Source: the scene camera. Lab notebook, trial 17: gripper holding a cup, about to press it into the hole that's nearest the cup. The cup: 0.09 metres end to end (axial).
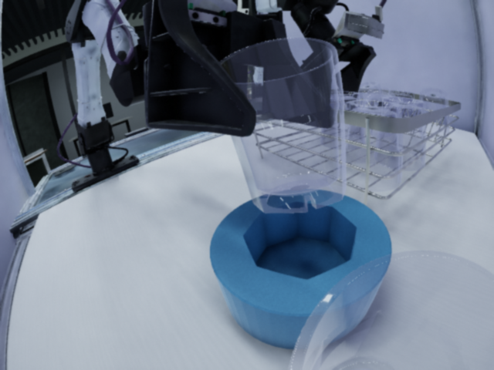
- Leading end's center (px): (300, 195)
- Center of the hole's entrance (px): (301, 232)
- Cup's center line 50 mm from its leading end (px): (287, 122)
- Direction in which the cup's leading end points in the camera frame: [0.20, 0.96, 0.20]
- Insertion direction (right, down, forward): [0.14, 0.88, 0.45]
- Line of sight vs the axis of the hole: 49 deg
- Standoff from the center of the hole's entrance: 19.2 mm
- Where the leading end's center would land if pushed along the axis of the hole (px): (300, 218)

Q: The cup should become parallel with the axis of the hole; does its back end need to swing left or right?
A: Right

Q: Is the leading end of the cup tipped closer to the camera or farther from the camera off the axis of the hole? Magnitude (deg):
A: Closer, 14 deg

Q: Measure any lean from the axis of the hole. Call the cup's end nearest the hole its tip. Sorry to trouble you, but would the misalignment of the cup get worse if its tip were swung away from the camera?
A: No

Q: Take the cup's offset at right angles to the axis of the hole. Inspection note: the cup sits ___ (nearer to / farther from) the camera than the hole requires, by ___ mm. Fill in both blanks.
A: Farther from, 16.1 mm
